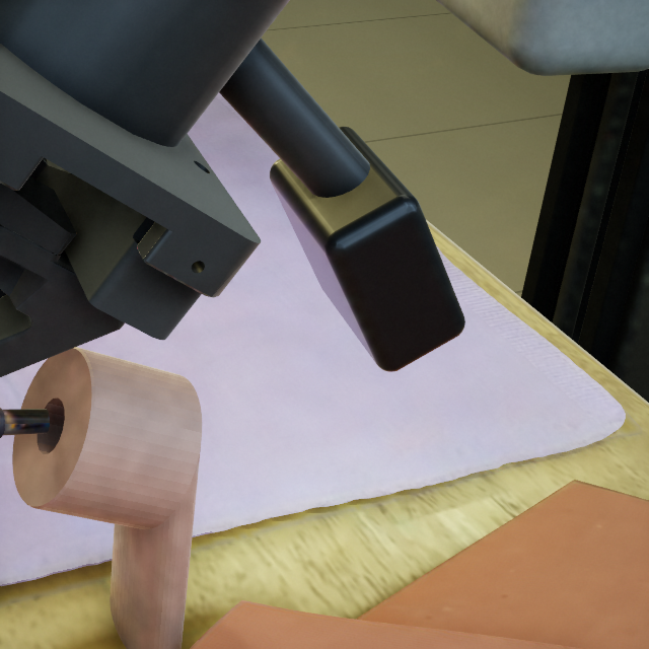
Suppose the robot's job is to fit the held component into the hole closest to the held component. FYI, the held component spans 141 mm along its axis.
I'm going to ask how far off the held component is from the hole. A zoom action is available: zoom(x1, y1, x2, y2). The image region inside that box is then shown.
zoom(0, 360, 110, 470)
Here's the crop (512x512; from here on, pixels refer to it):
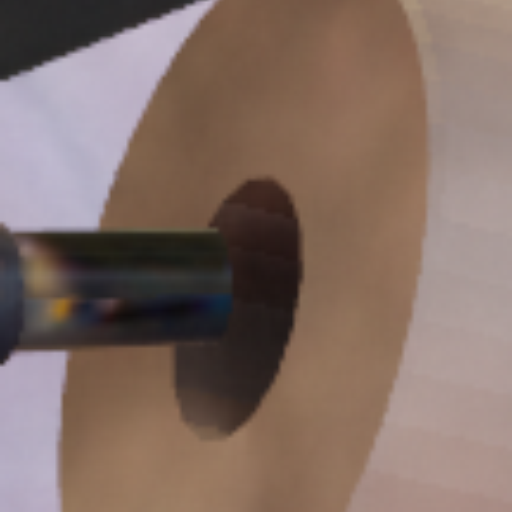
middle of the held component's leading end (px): (216, 285)
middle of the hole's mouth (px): (237, 308)
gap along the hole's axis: 2.5 mm
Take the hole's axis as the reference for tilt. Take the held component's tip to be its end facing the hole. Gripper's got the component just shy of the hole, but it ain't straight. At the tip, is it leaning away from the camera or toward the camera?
Toward
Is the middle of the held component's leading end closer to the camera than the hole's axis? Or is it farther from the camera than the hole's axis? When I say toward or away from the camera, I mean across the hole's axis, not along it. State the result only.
closer
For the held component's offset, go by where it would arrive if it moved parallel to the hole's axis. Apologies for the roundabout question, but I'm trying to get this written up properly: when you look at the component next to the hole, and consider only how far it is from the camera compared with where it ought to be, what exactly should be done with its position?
Move it farther from the camera
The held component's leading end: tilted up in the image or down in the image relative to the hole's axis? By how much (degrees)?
13° up
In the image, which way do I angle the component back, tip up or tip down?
Tip down
